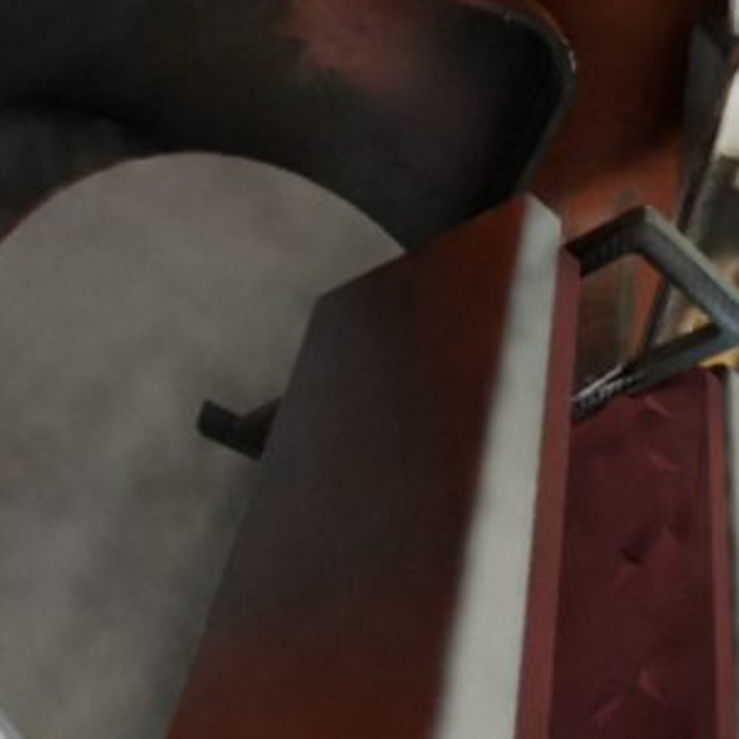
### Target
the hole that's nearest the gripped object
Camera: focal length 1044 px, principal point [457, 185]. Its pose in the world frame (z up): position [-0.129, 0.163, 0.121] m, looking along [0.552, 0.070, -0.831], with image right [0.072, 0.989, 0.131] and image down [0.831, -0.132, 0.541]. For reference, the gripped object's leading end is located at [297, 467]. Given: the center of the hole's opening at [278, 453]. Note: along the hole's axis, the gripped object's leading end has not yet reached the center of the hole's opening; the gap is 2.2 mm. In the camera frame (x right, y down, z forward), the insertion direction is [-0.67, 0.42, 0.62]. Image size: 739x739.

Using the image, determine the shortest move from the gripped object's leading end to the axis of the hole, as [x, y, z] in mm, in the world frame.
[-1.2, -0.4, -1.5]

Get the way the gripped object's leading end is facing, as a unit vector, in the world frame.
[0.61, -0.75, -0.27]

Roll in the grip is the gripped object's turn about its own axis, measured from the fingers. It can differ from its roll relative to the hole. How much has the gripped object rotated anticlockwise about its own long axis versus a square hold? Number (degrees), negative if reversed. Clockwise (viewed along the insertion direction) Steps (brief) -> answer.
Across its leading end, its midline runs from [230, 428] to [360, 503]
Square in the fingers, that would run from [230, 428] to [360, 503]
So it's rolled about 0°
So: 0

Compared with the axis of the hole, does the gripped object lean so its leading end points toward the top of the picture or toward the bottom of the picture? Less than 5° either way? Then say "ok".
ok

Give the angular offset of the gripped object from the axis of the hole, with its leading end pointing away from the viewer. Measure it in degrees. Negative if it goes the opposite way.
-7

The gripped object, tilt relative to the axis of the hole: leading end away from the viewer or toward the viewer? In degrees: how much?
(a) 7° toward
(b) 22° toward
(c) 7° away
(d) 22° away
a

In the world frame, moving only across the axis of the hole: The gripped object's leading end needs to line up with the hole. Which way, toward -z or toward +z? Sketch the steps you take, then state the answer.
Move toward the bottom of the picture ≈ -1.9 mm, along [0.68, 0.27, 0.68]
Move away from the viewer ≈ 0.2 mm, along [0.35, 0.69, -0.63]
z: -1.9 × 0.68 + 0.2 × -0.63 = -1.4 mm
So: -z
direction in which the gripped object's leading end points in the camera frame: [-0.73, 0.46, 0.51]
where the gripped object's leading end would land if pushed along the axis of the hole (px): [284, 473]
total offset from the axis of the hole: 2.0 mm
